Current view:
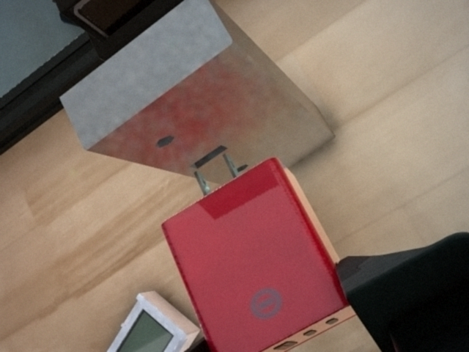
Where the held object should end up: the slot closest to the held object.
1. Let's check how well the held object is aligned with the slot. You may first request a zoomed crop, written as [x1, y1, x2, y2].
[130, 80, 340, 290]
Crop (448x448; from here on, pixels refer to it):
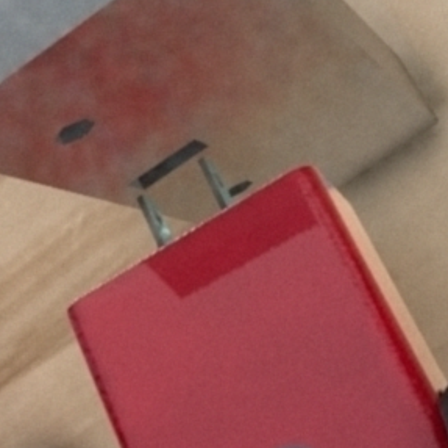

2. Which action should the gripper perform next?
Tilt the held object's back end 2.9° right and 8.8° away from the camera, pivoting on its leading end. Roll it 4.3° counterclockwise, as seen from its back end. Then slide it straight in.

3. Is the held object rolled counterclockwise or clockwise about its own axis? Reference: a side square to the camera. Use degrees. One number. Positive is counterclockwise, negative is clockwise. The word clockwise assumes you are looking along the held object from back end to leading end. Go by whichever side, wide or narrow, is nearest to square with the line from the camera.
13.6
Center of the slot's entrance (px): (168, 165)
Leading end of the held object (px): (175, 180)
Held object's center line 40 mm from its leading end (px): (269, 380)
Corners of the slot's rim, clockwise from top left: (126, 185), (194, 139), (209, 145), (144, 190)
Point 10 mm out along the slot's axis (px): (194, 213)
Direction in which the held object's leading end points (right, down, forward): [-0.40, -0.81, 0.43]
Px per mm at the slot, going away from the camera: 1.9
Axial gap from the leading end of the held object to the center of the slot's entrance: 3 mm
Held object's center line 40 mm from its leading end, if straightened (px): (284, 381)
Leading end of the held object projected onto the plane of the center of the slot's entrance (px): (167, 165)
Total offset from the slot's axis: 0 mm
